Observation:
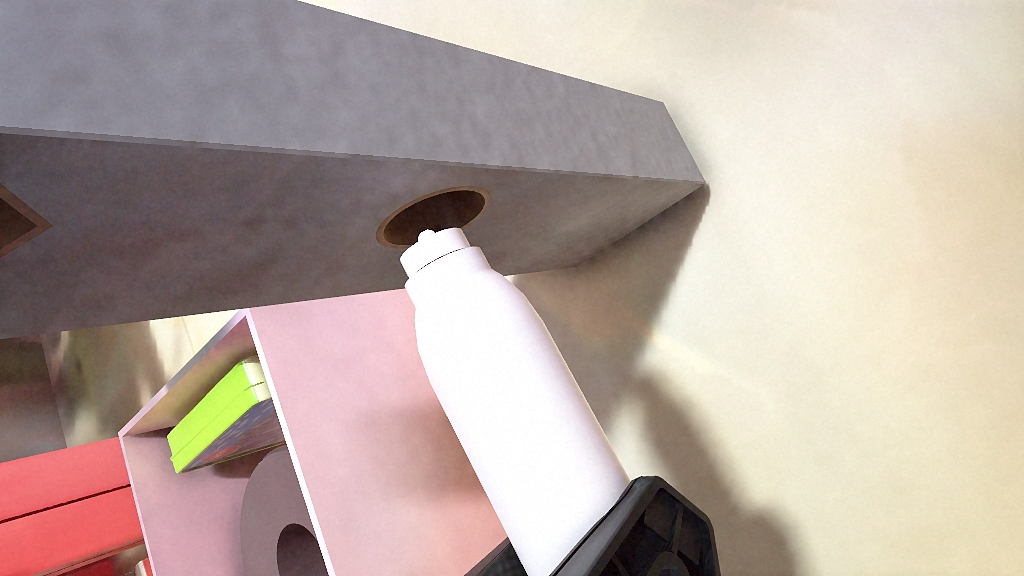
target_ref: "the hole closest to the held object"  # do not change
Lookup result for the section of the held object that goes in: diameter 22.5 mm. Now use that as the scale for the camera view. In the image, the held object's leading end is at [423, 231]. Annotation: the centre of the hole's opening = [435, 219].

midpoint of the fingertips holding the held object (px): [615, 514]
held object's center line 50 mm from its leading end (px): [553, 476]
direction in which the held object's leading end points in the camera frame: [-0.47, -0.87, 0.15]
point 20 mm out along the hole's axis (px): [468, 302]
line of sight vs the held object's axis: 72°
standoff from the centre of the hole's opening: 7.9 mm
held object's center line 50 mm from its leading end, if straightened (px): [527, 493]
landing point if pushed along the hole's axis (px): [409, 194]
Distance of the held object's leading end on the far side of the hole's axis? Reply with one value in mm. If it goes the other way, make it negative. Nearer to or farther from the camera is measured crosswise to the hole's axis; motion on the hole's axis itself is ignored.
-15.9
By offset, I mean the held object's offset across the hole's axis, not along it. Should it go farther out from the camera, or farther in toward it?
Farther out from the camera, 15.9 mm.
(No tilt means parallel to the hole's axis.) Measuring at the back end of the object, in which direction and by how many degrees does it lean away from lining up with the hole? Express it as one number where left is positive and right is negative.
-6°
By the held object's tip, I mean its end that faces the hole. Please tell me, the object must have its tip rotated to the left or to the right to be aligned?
To the right.
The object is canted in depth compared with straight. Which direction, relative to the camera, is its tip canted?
Toward the camera
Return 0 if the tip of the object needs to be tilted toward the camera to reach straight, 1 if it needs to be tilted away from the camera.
1
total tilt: 7°
